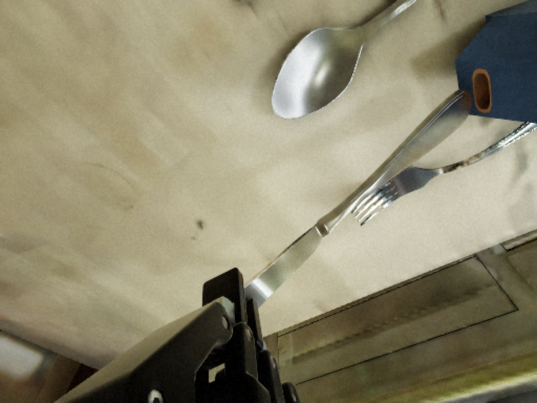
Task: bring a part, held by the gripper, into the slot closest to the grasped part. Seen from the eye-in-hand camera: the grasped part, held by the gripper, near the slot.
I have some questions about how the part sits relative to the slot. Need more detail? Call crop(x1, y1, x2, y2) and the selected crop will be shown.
crop(347, 50, 537, 240)
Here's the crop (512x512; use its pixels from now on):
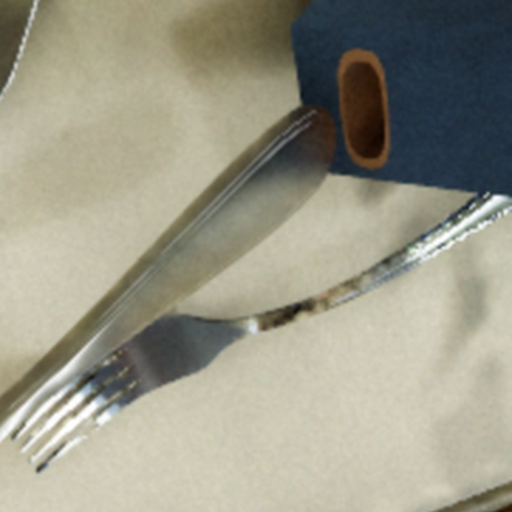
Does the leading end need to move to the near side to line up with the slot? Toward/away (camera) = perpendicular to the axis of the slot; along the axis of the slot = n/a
yes
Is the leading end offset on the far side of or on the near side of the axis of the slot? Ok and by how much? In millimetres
5 mm to the far side
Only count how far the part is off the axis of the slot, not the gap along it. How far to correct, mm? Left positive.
-3 mm
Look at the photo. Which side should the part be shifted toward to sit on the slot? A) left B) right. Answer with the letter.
B
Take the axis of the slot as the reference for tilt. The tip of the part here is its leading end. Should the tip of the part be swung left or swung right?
It should be swung left.
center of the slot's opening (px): [363, 112]
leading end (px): [328, 131]
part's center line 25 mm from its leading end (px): [248, 202]
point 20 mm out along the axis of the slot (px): [307, 178]
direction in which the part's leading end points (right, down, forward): [0.75, -0.65, 0.11]
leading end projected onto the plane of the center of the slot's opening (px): [338, 118]
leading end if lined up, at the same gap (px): [352, 125]
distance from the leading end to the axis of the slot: 6 mm
